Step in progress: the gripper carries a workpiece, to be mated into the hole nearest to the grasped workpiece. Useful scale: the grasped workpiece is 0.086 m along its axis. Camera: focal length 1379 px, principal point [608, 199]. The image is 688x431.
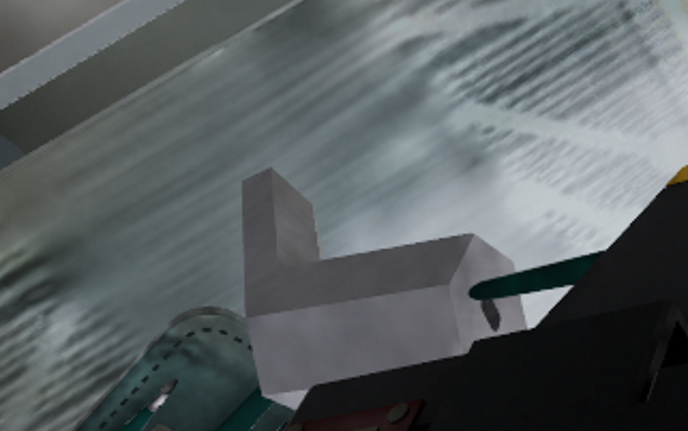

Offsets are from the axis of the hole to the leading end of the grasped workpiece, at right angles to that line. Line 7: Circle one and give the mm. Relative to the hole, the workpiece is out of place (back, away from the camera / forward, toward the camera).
Forward, toward the camera, 7.4 mm
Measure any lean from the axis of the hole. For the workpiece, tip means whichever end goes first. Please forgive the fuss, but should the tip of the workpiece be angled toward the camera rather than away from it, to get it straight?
Yes
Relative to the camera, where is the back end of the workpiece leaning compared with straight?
Toward the camera
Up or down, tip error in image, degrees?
Down 2°
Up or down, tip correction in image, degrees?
Up 2°
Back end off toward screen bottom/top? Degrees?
Toward screen top, 2°
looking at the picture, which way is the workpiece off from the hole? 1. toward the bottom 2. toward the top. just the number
2
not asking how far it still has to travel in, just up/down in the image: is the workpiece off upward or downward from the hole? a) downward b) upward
b
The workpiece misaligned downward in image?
No
